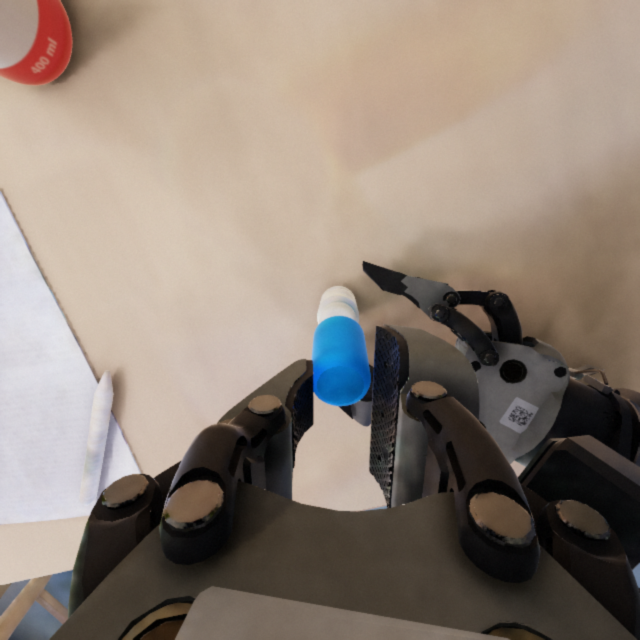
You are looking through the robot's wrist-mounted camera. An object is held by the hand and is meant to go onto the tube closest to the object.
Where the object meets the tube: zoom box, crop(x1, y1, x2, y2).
crop(280, 300, 410, 430)
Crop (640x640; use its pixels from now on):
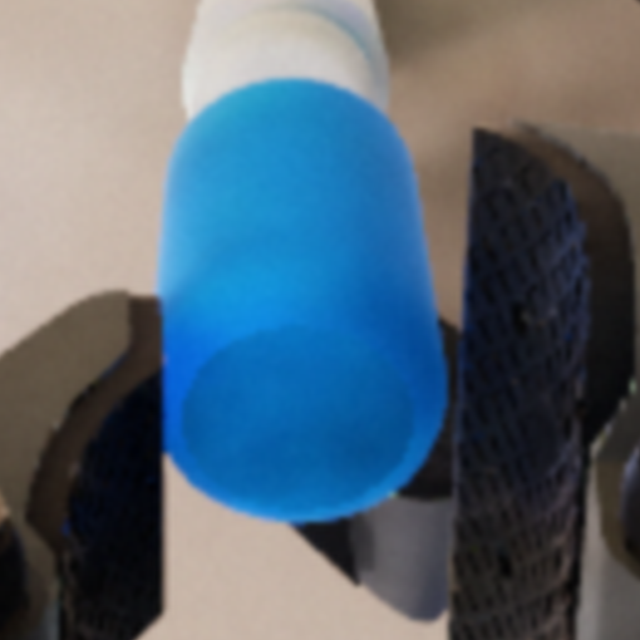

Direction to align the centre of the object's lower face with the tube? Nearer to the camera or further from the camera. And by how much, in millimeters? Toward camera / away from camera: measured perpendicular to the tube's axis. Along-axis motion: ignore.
1 mm further

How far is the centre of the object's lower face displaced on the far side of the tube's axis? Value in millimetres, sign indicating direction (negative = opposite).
-1

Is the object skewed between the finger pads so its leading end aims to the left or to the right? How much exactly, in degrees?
1° left

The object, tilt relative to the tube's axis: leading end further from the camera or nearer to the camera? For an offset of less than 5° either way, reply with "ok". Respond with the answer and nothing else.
Nearer

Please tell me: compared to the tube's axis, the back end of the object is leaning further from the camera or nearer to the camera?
Further

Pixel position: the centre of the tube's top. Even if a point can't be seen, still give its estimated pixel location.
(286, 123)

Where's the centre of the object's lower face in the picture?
(289, 187)

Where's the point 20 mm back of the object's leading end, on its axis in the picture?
(293, 304)

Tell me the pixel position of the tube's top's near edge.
(285, 29)

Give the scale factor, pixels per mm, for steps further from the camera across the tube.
8.4

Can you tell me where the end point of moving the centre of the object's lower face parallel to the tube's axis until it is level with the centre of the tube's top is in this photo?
(289, 118)
